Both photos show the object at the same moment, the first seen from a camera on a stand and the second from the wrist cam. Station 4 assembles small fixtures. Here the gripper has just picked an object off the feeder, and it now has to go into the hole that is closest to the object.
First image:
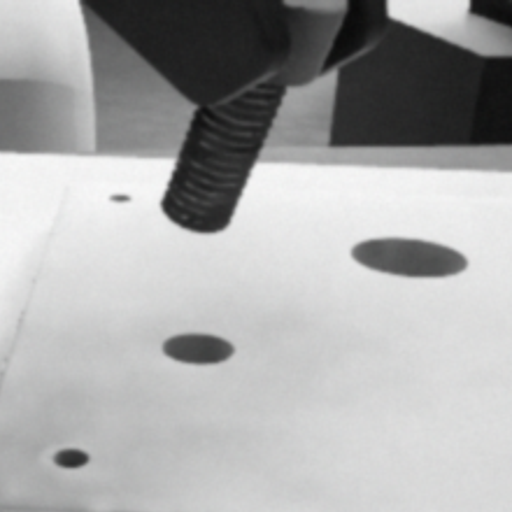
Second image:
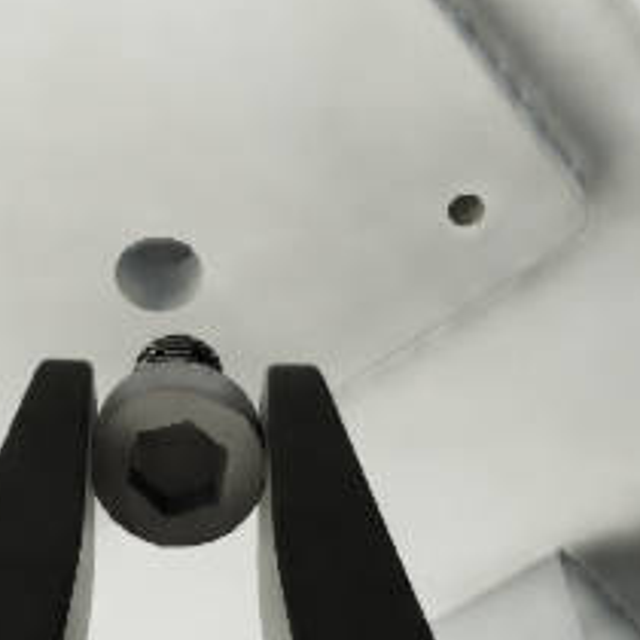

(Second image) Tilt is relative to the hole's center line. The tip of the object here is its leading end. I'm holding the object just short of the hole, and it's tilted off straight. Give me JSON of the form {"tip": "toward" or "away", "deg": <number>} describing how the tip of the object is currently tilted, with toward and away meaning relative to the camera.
{"tip": "away", "deg": 21.1}

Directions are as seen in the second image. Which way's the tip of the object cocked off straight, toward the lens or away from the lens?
Away

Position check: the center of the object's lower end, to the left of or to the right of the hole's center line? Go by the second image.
right

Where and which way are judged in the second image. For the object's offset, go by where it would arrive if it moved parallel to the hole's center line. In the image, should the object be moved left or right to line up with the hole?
Left

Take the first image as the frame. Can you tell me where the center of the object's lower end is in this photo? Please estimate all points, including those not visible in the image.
(194, 214)

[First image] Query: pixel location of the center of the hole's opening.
(197, 347)

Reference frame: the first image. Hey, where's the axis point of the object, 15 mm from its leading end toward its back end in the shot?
(241, 98)

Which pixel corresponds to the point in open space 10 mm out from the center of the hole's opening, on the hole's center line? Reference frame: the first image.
(203, 271)

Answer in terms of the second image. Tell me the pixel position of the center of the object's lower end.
(177, 376)

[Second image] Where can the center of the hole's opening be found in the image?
(159, 275)

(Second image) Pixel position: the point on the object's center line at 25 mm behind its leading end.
(178, 457)

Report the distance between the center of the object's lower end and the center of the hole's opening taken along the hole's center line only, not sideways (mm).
17.4 mm

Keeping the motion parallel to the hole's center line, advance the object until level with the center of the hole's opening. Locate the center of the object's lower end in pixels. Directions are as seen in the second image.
(180, 278)

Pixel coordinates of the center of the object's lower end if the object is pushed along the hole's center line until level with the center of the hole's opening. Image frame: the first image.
(185, 352)
